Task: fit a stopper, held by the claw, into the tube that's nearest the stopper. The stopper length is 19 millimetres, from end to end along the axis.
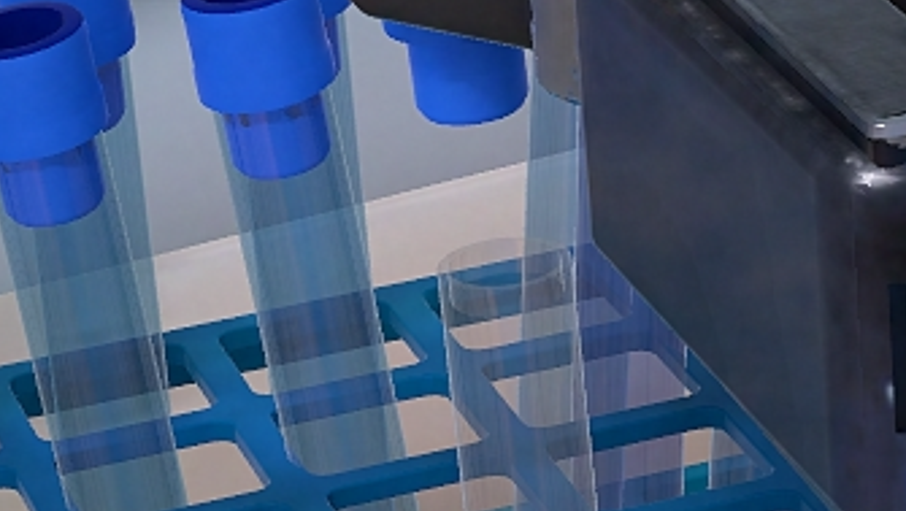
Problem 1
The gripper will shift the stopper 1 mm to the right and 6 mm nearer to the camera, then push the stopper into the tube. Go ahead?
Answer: Yes. It's already straight, so go ahead.
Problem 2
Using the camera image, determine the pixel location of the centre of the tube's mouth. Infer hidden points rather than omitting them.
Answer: (504, 263)
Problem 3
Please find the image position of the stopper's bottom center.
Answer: (473, 106)
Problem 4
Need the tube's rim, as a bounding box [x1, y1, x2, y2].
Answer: [447, 241, 561, 286]
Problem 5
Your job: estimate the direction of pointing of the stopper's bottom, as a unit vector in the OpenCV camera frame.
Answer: [0.11, 0.93, 0.34]
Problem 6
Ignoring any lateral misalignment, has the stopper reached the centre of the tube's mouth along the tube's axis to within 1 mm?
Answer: no
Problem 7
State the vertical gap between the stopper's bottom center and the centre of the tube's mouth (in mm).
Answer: 13 mm
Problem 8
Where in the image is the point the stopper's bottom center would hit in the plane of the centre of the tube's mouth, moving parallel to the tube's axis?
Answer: (487, 240)
